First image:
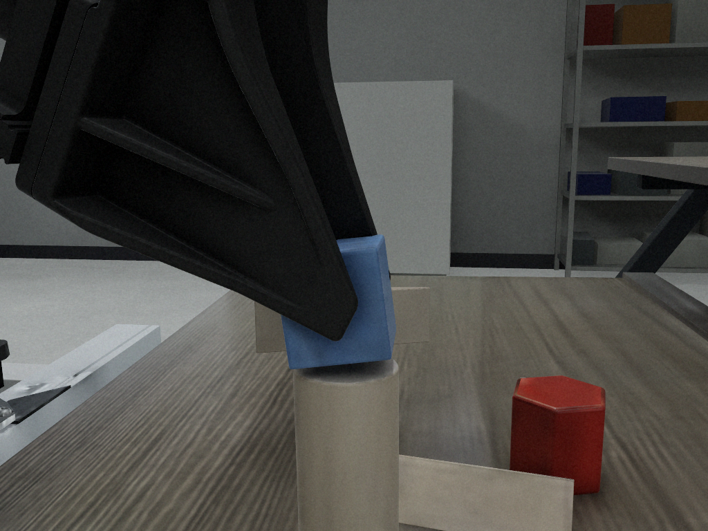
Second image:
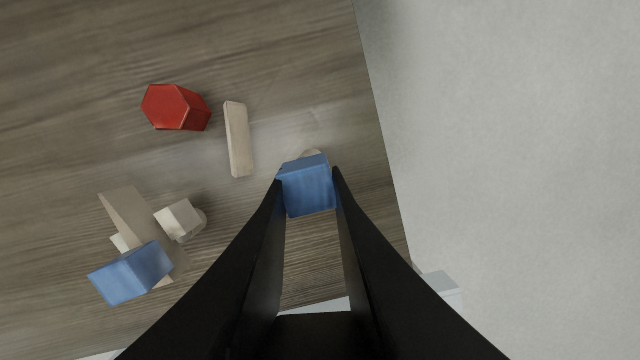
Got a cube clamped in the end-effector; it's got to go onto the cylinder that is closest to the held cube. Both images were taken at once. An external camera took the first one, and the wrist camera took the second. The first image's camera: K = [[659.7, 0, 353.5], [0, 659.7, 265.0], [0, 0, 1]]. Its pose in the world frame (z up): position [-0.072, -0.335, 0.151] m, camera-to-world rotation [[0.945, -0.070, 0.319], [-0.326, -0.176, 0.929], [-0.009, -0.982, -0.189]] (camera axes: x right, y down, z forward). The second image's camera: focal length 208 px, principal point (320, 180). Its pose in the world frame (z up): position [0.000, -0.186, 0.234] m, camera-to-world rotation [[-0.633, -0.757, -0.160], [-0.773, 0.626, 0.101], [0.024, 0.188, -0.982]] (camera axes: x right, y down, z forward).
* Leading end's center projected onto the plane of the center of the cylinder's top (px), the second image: (309, 175)
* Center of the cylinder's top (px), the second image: (310, 175)
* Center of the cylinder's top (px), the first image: (346, 363)
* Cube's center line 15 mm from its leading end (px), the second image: (308, 183)
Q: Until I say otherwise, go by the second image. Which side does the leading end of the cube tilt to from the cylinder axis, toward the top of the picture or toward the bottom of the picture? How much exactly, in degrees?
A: 7 deg up
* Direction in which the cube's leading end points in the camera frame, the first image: [0.13, 0.98, 0.15]
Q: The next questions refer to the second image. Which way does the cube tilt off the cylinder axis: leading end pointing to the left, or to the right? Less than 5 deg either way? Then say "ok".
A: ok
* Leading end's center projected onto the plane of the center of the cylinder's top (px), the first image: (346, 362)
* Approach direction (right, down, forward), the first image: [0.01, 0.98, 0.19]
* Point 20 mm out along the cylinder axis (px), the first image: (345, 294)
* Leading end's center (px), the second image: (308, 176)
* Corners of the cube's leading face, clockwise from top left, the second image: (282, 162), (325, 151), (334, 189), (293, 199)
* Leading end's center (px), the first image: (346, 348)
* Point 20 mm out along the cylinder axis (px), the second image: (309, 180)
